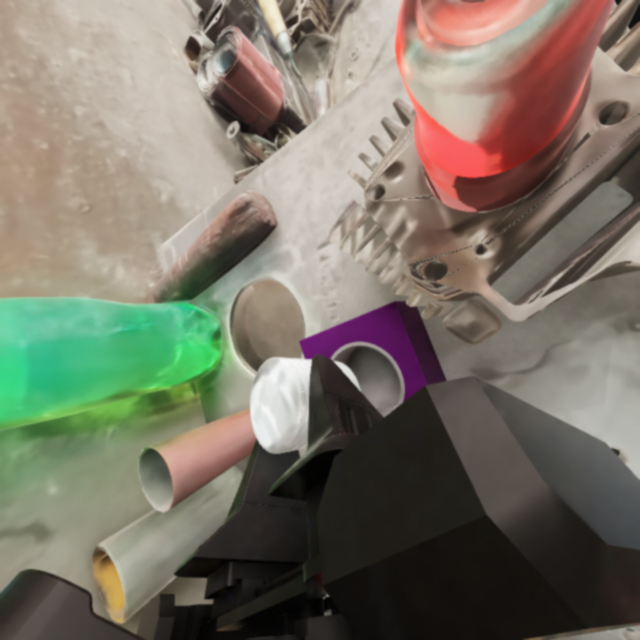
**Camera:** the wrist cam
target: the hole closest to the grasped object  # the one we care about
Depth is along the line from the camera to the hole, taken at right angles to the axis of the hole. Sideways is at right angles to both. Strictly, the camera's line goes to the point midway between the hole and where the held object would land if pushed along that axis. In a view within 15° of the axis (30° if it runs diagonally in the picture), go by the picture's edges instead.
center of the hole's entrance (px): (362, 383)
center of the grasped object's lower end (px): (333, 399)
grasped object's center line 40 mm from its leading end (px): (274, 403)
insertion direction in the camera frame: [0.52, -0.05, 0.85]
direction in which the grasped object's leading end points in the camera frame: [0.74, 0.14, 0.66]
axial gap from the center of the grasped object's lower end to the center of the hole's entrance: 14 mm
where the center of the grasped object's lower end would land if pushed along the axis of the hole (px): (343, 393)
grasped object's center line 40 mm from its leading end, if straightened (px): (291, 425)
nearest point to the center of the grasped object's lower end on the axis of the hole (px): (352, 389)

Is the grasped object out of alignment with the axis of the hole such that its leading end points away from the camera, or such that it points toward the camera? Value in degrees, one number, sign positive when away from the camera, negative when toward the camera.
-8.0

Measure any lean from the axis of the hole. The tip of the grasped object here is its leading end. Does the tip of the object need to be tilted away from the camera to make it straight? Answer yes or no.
yes

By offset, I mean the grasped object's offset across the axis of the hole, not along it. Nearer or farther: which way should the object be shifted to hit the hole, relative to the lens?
Nearer

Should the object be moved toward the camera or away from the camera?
toward the camera

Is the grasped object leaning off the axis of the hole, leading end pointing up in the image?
no
